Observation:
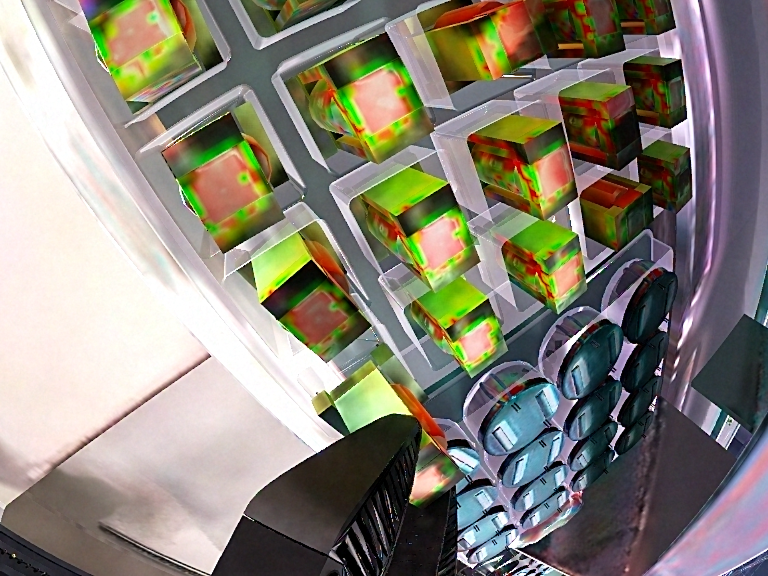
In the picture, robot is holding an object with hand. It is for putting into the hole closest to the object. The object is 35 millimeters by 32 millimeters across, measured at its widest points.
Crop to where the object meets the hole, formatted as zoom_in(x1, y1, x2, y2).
zoom_in(240, 280, 520, 560)
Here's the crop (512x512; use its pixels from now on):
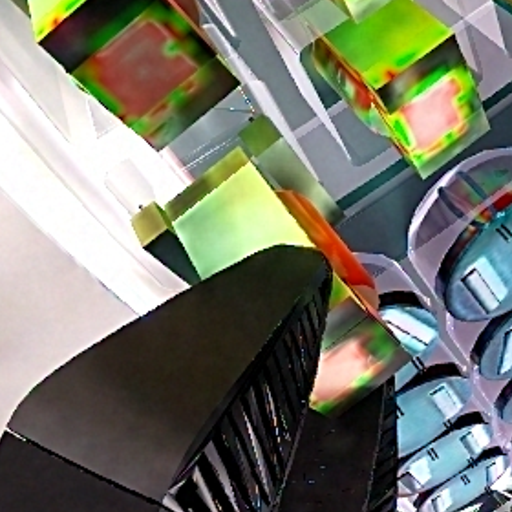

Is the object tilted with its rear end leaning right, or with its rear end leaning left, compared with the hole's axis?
right

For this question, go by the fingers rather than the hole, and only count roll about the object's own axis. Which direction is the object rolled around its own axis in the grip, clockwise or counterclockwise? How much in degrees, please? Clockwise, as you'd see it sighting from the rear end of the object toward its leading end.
counterclockwise, 5°

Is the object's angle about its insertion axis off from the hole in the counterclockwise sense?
Yes.

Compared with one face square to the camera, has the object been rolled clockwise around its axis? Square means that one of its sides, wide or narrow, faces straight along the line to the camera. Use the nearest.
no

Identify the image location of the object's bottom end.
[225, 193]

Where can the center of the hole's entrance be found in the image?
[220, 184]

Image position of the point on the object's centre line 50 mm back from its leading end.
[335, 356]

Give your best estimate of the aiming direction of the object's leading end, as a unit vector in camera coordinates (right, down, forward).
[-0.42, -0.40, 0.82]

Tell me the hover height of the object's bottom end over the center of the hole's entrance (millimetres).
3 mm

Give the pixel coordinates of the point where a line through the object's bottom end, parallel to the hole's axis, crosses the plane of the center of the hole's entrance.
[220, 184]
